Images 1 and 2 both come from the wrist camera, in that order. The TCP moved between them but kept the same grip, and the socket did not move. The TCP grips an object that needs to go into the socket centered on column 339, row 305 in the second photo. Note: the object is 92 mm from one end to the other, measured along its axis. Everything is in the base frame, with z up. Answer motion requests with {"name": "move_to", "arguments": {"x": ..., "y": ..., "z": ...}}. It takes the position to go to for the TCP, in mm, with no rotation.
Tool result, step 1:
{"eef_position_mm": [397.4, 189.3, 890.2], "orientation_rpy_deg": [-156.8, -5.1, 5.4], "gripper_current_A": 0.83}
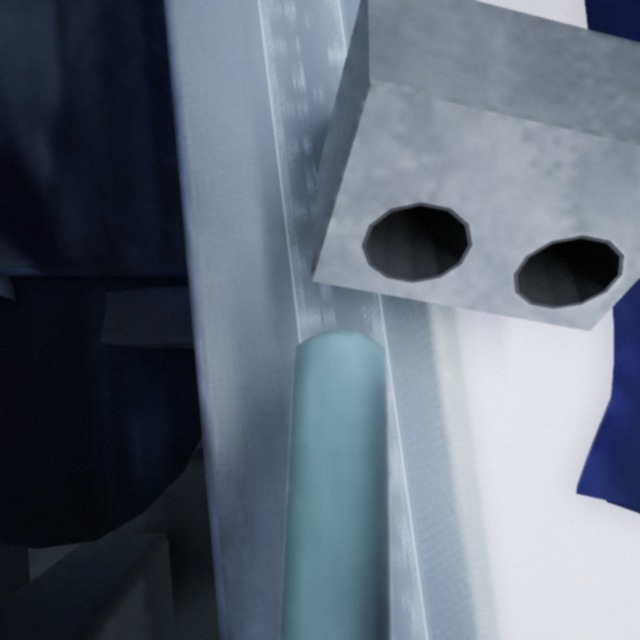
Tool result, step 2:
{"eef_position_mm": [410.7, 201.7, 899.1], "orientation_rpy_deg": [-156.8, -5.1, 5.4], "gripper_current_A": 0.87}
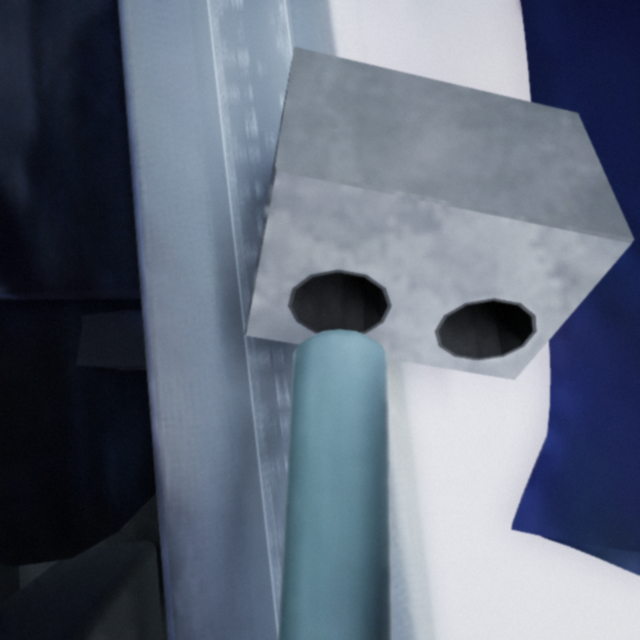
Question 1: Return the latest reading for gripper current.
0.87 A
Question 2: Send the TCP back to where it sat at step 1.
{"name": "move_to", "arguments": {"x": 397.4, "y": 189.3, "z": 890.2}}
